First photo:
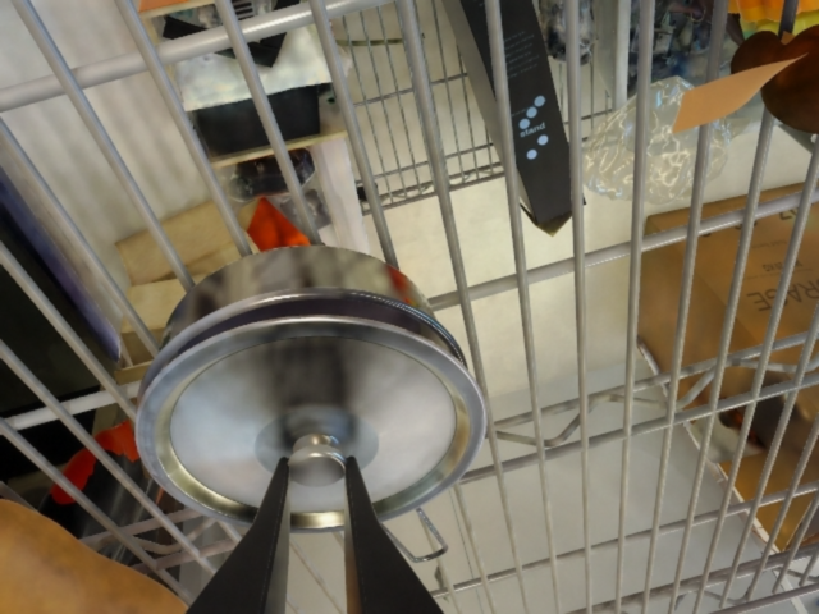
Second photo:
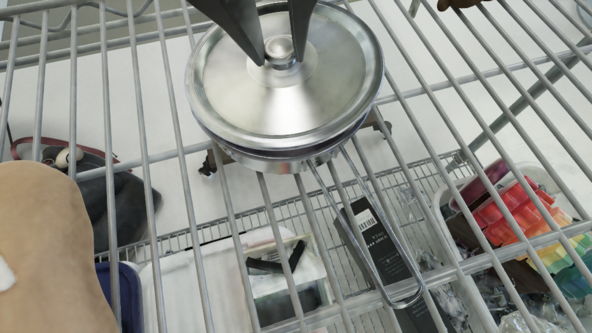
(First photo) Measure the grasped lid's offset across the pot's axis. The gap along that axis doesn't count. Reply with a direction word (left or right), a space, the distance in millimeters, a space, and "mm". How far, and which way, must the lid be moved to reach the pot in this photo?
left 1.1 mm
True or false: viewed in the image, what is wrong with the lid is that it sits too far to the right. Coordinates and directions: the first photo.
True
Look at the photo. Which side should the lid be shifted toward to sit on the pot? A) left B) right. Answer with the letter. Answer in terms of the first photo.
A
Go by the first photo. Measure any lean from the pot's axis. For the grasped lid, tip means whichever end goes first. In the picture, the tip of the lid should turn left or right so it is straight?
left
